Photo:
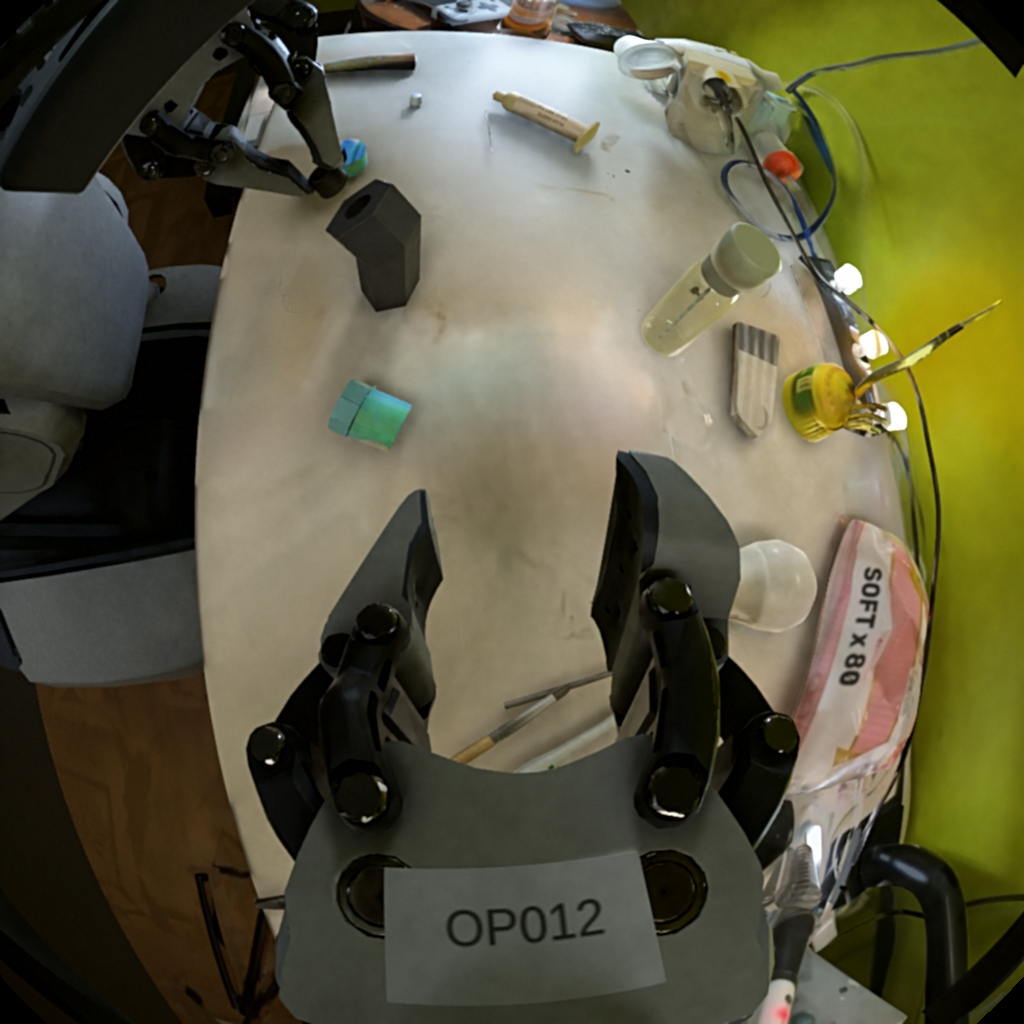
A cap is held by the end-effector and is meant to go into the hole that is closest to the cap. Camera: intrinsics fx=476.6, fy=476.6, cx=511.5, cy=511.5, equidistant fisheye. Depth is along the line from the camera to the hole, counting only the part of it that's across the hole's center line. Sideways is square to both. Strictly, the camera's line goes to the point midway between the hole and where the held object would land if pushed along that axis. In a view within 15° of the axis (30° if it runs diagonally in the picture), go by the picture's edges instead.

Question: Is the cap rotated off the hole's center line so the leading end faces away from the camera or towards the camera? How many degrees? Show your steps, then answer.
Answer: Leading end at (334, 185)
10 mm back along its center line: (321, 174)
If it were straight, that would be at (320, 172)
The difference has a component of 1.2 px towards the camera
At about 0.54 px/mm, that's 1.2 / 0.54 = 2.2 mm
Its rear end leans asin(2.2 / 10) = 13° that way, so its leading end points away from the camera
=> away, 13°

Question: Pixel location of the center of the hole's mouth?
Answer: (357, 206)

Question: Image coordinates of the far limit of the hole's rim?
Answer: (352, 202)

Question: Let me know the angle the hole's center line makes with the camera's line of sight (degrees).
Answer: 69°

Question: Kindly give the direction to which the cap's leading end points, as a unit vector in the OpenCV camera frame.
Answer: [0.35, 0.07, 0.93]

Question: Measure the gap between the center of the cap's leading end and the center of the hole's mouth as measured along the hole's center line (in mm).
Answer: 17.9 mm

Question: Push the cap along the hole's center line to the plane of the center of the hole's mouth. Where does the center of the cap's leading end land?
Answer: (358, 208)

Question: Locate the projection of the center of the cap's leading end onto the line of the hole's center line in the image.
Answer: (333, 184)

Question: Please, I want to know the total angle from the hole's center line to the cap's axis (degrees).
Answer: 13°
